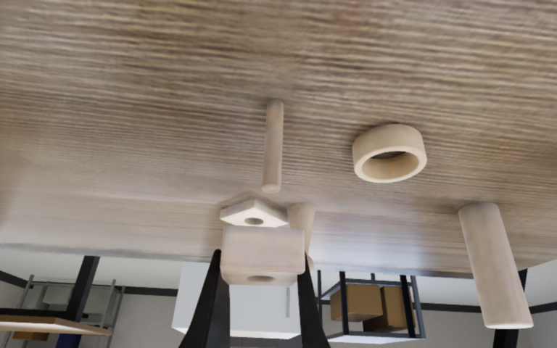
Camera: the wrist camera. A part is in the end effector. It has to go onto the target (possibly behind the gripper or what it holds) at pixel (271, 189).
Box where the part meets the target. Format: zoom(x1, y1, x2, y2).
zoom(160, 150, 330, 320)
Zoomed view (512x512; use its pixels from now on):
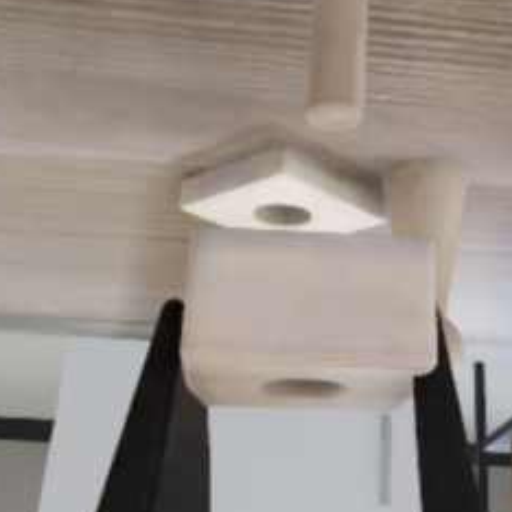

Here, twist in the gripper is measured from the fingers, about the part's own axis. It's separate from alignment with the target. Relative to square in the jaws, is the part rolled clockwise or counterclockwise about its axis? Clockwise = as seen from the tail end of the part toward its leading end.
Clockwise

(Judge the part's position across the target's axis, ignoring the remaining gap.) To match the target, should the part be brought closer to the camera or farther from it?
Farther

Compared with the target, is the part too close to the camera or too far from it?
Too close

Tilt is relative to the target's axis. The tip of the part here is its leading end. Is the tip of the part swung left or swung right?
It's swung left.

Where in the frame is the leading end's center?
(306, 267)

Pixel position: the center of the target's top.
(334, 118)

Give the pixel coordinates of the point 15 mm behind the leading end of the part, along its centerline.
(302, 382)

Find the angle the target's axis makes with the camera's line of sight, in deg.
62.8 deg

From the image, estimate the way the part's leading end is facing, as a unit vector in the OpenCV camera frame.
[0.00, -0.87, 0.49]

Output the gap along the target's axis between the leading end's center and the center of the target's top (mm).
24 mm

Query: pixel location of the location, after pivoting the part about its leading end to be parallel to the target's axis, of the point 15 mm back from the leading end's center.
(298, 382)

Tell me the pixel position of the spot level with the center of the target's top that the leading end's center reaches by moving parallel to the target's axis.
(316, 108)

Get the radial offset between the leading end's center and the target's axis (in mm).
4 mm
